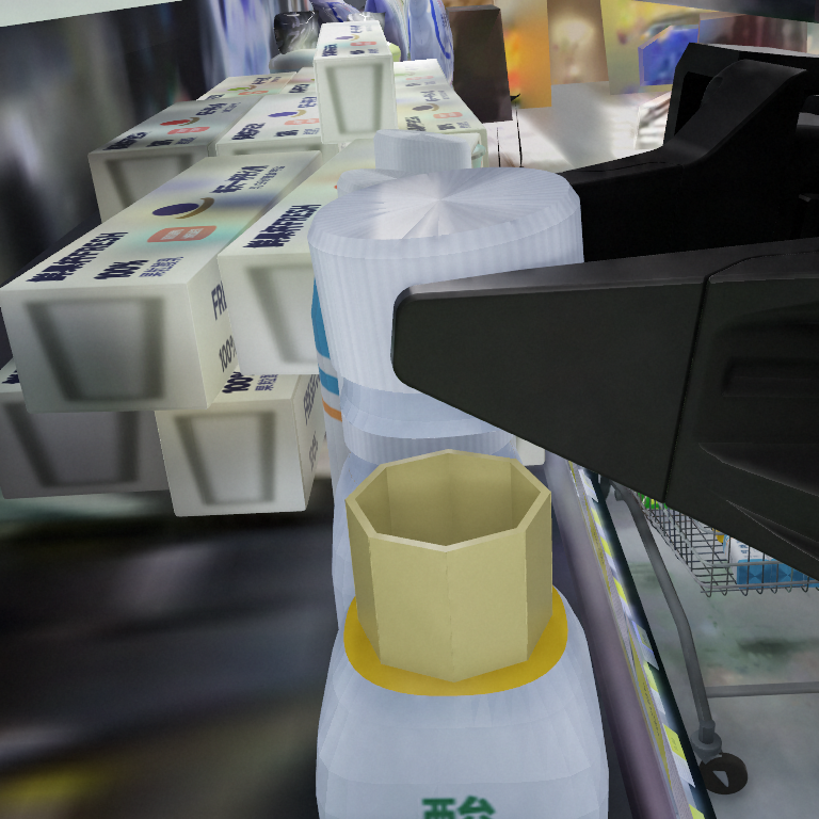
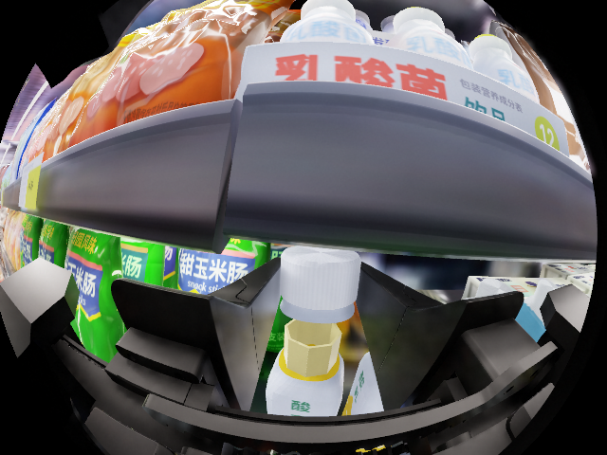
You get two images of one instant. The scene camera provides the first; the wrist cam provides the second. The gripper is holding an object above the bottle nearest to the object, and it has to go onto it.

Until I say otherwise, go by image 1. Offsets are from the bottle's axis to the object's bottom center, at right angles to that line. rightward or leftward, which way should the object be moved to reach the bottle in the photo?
leftward
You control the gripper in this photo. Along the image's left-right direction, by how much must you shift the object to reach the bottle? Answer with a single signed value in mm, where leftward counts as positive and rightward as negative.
+3.3 mm
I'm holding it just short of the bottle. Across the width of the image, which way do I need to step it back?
To the left.
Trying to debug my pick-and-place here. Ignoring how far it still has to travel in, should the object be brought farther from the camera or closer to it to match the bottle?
Closer
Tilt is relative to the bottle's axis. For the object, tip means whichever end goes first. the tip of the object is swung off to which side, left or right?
right
